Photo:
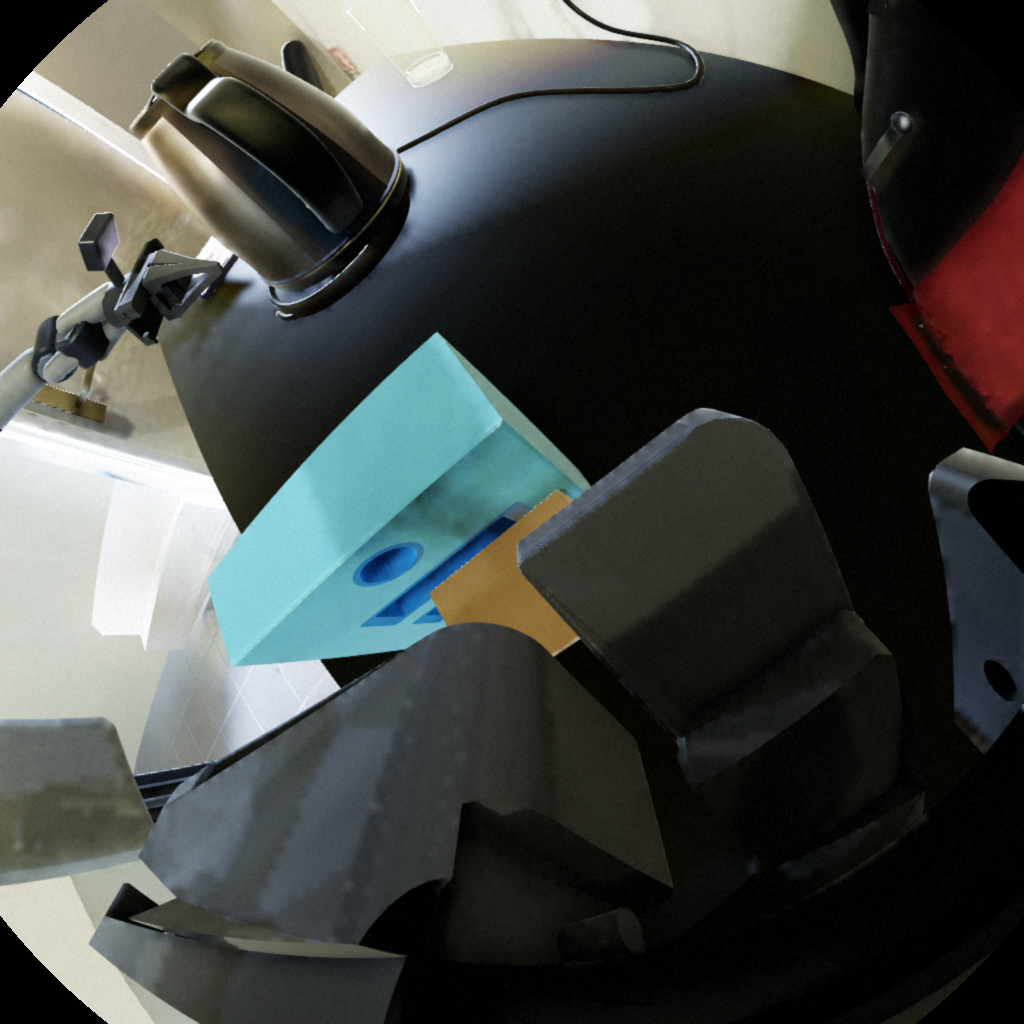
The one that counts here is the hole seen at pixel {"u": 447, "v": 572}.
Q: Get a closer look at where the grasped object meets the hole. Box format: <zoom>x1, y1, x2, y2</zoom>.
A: <zoom>270, 320, 660, 710</zoom>
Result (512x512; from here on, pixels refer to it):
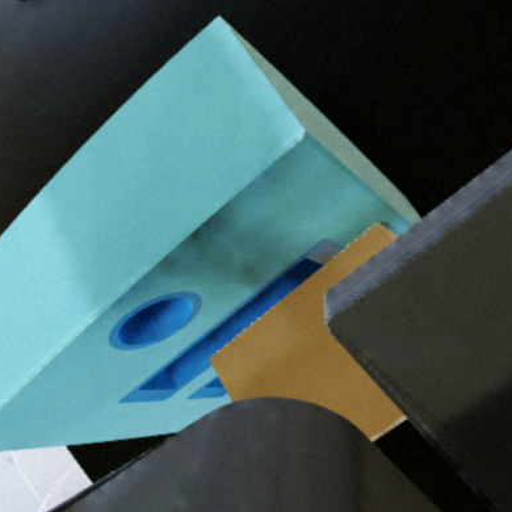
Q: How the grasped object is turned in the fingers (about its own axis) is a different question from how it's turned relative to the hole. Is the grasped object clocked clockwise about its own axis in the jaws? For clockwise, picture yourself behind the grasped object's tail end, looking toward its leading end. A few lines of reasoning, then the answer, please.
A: Across its leading end, its midline runs from [222, 358] to [386, 227]
Square in the fingers, that would run from [220, 358] to [387, 228]
So it's rolled about 2° counterclockwise
Final answer: no
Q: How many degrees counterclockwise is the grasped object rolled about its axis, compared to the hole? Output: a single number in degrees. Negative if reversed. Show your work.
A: Across its leading end, its midline runs from [222, 358] to [386, 227]
Matched to the hole, that would run from [220, 358] to [387, 227]
So it's rolled about 2° counterclockwise
Final answer: 2
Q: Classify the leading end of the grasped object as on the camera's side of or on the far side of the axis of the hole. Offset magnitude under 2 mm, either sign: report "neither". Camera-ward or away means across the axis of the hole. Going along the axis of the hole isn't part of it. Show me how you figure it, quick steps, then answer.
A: Leading end at [300, 296], hole at [233, 331]
Gap along the axis ≈ 2.5 mm
Pushed straight in, it lands at [294, 287]
Its miss has a component of 7.1 px towards the camera
Scale that way ≈ 1.53 px/mm
Offset = 7.1 / 1.53 = 4.6 mm
Final answer: camera's side
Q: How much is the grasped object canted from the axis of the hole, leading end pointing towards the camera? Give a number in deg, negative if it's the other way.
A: 0
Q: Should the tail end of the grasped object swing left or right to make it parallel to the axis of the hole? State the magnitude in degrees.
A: 0°
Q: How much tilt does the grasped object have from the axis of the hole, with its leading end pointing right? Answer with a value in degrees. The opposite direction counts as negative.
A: 0
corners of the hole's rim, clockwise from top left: [137, 390], [305, 257], [333, 268], [176, 389]
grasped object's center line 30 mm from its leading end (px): [375, 414]
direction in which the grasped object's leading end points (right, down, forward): [-0.52, -0.77, 0.37]
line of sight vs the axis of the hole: 71°
